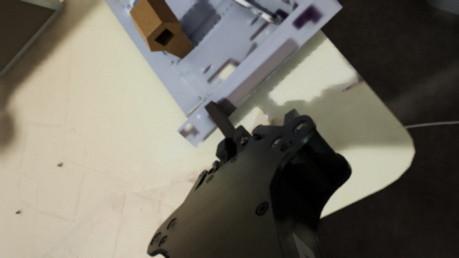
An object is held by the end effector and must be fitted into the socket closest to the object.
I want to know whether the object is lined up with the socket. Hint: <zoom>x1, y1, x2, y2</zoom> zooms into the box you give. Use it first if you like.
<zoom>110, 0, 280, 170</zoom>
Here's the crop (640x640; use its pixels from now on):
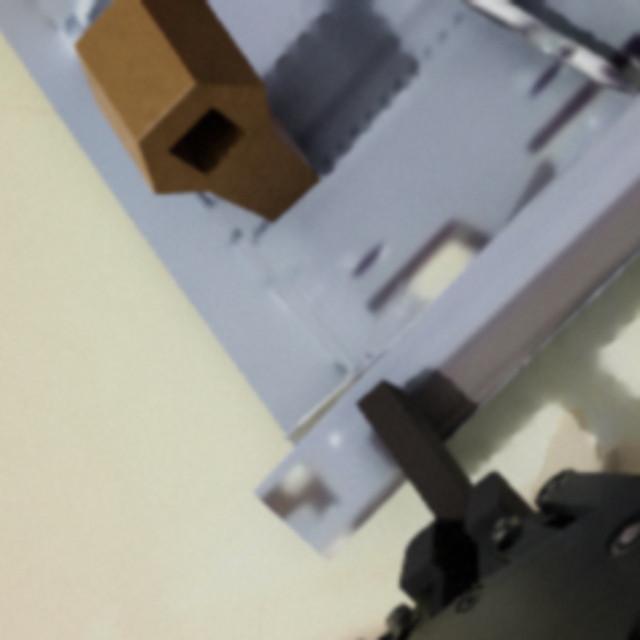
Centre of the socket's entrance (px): (209, 142)

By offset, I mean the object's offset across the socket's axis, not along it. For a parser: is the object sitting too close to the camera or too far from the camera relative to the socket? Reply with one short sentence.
It is too far from the camera.
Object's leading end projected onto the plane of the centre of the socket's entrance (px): (216, 152)
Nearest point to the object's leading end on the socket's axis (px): (375, 390)
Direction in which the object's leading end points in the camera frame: [-0.54, -0.78, 0.32]

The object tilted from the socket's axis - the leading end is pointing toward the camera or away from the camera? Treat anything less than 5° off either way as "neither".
Away
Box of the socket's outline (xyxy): [166, 106, 250, 175]
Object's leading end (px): (379, 395)
